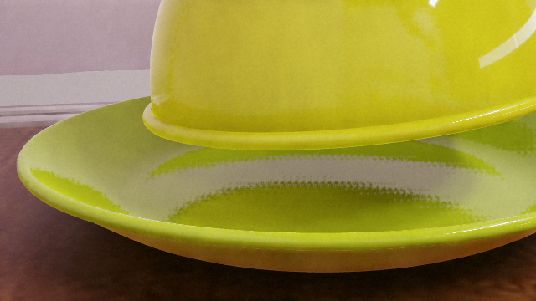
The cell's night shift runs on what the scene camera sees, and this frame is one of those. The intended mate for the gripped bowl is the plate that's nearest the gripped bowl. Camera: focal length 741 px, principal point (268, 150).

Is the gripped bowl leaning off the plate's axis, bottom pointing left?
No
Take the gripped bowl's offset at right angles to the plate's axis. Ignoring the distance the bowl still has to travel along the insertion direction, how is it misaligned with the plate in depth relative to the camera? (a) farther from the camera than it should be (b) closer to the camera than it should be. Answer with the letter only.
a
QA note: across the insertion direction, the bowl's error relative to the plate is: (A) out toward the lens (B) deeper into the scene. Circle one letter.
B
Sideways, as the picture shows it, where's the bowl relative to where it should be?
Too far right
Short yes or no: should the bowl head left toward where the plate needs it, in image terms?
Yes
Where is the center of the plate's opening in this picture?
(320, 129)
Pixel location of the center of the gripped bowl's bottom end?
(353, 94)
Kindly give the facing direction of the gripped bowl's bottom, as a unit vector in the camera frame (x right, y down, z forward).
[0.12, 0.96, 0.25]
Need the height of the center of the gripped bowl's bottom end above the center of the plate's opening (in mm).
7.7 mm
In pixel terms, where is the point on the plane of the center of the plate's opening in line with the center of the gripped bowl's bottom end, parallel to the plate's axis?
(353, 121)
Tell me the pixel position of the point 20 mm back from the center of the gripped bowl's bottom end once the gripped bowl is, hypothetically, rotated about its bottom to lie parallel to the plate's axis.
(354, 21)
